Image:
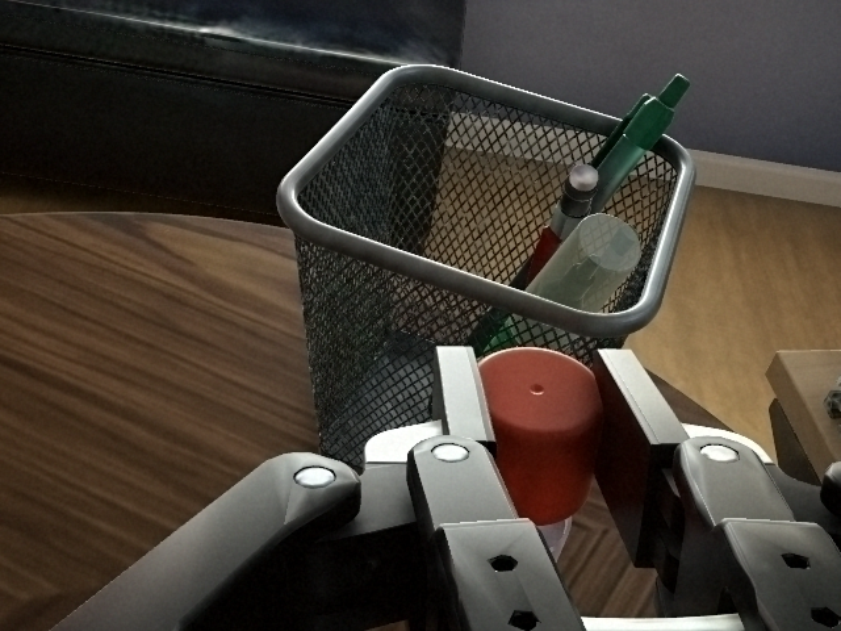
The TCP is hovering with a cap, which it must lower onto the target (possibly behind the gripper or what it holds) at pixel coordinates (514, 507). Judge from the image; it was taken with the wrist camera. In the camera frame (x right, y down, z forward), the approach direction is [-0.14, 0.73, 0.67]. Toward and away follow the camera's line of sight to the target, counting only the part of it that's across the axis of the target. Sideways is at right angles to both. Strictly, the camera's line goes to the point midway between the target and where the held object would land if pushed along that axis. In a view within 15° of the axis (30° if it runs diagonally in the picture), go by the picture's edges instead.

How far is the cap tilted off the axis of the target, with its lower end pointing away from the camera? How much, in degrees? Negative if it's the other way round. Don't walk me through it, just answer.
-4

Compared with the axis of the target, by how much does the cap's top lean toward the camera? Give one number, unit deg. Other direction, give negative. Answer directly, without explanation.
-4

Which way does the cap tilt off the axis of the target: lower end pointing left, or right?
Right
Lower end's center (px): (522,473)
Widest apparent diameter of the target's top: 119 px
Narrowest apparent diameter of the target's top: 93 px
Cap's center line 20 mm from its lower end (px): (535,395)
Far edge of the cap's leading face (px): (538,429)
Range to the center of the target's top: 19.0 cm
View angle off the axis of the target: 38°
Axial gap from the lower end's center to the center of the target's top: 10.8 mm
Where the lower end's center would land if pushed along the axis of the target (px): (510,507)
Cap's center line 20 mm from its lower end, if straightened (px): (546,404)
